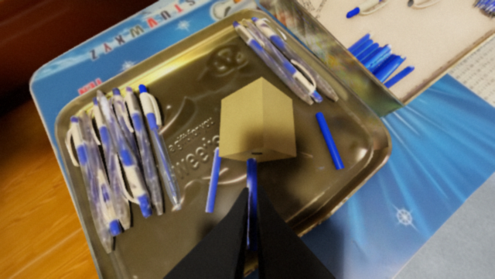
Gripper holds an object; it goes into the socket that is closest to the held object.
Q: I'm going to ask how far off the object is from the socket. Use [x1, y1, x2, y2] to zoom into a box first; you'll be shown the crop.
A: [190, 120, 290, 220]
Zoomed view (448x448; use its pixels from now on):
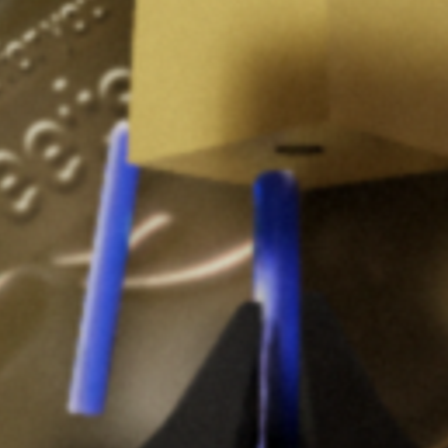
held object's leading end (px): (276, 170)
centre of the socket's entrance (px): (299, 150)
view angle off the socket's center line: 78°
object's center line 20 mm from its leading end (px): (277, 306)

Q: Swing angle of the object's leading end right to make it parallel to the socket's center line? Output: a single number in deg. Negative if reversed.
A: 0
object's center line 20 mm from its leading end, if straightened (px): (276, 308)
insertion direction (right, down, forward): [0.00, -0.96, 0.29]

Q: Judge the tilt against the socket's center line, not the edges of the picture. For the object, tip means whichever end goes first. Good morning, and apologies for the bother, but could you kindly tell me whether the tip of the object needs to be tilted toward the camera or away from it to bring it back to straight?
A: Away

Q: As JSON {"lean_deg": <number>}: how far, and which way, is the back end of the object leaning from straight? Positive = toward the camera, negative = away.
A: {"lean_deg": -9}
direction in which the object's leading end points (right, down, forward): [0.00, -0.99, 0.14]

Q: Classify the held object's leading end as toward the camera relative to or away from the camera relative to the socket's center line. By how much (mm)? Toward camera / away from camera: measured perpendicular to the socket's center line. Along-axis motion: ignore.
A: Can't tell exactly from this view: probably between 13 mm toward and 2 mm toward. I'd look again from closer, or from another side.
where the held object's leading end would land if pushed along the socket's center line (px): (275, 144)

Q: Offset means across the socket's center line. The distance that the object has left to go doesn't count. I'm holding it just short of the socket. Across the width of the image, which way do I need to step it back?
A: To the right.

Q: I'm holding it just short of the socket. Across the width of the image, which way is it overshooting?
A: To the left.
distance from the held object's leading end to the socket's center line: 5 mm
